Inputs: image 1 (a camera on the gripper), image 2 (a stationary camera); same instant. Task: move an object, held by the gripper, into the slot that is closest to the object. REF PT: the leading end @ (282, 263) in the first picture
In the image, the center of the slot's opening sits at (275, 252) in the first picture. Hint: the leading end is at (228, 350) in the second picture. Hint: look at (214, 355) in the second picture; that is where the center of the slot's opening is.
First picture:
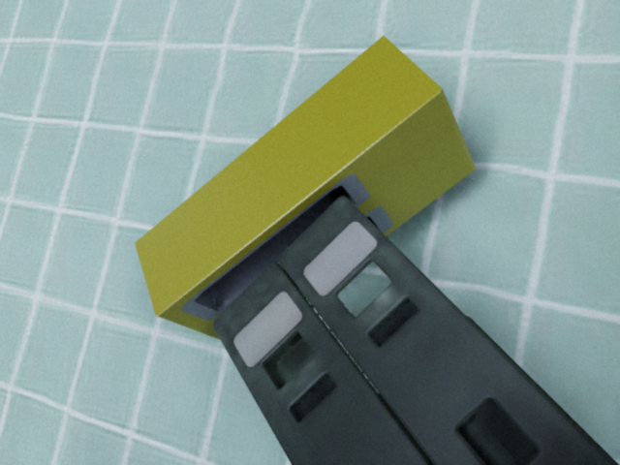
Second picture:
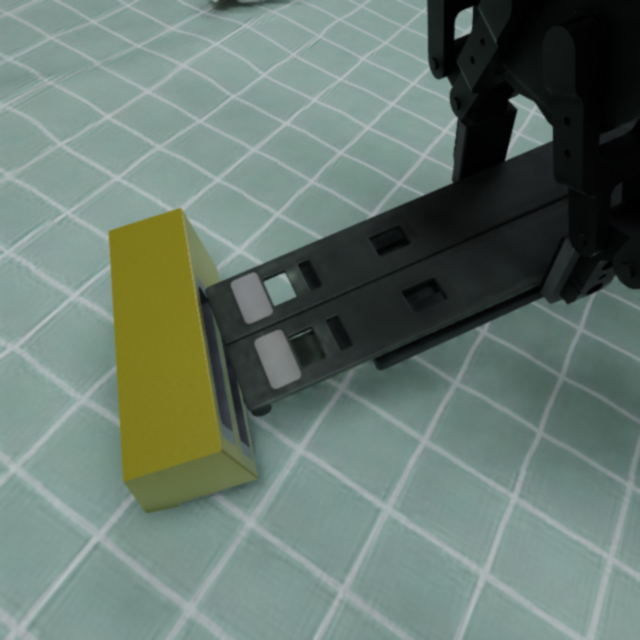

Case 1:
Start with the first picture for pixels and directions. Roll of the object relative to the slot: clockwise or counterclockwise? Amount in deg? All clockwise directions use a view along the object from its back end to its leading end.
counterclockwise, 1°
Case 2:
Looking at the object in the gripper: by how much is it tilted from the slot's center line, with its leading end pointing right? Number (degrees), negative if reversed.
-8
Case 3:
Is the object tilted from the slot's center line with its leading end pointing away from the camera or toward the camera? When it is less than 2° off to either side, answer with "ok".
ok
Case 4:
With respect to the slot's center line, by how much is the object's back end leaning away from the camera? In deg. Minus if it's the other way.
-1
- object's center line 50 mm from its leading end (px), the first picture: (375, 384)
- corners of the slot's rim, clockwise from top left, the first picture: (192, 300), (340, 183), (358, 203), (218, 312)
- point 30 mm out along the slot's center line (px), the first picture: (312, 323)
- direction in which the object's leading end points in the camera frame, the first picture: [-0.53, -0.61, 0.60]
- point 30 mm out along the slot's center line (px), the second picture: (286, 332)
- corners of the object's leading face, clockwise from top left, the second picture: (203, 288), (211, 300), (254, 419), (248, 411)
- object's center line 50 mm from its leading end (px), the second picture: (341, 301)
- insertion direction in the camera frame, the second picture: [-0.95, 0.30, 0.01]
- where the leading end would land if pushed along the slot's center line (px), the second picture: (214, 354)
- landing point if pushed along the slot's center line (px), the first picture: (276, 251)
